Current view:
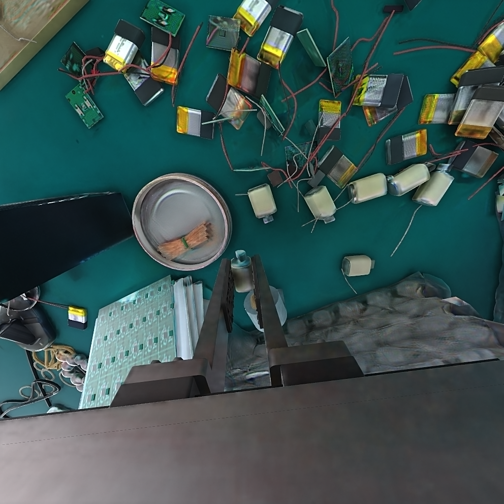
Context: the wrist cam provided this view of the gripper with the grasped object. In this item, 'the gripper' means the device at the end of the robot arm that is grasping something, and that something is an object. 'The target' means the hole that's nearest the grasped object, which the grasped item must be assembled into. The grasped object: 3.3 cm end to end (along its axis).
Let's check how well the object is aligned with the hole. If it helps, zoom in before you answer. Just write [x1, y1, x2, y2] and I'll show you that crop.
[200, 240, 300, 340]
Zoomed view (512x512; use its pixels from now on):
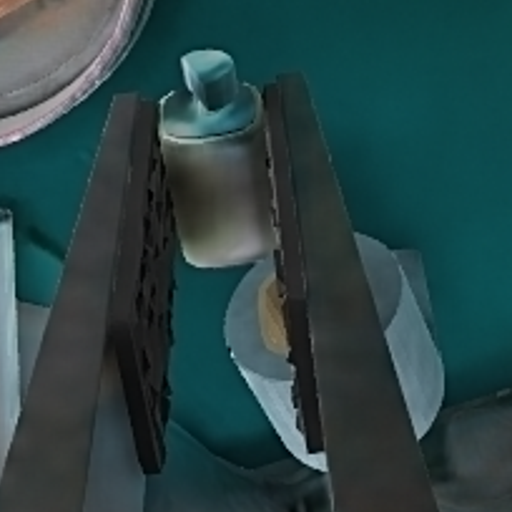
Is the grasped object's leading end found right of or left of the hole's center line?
left
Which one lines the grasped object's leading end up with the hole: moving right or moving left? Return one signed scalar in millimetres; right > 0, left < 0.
7
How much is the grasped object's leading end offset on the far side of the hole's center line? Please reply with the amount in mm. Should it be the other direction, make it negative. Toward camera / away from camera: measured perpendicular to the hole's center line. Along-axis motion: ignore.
-2
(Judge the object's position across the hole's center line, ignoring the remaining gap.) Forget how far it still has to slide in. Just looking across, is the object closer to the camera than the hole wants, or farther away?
closer
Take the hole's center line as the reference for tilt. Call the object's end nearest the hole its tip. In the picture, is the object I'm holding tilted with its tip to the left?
Yes
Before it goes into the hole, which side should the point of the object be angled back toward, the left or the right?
It should be angled back toward the right.
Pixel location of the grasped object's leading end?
x=231, y=240
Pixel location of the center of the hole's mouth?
x=311, y=300
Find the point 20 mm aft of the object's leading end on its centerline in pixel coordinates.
x=214, y=138
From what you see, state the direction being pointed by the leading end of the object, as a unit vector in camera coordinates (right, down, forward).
[0.11, 0.85, 0.52]
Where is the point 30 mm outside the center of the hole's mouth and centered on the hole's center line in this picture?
x=247, y=175
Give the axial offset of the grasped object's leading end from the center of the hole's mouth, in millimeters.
22
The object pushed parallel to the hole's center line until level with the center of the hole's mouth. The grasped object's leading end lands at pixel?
x=279, y=327
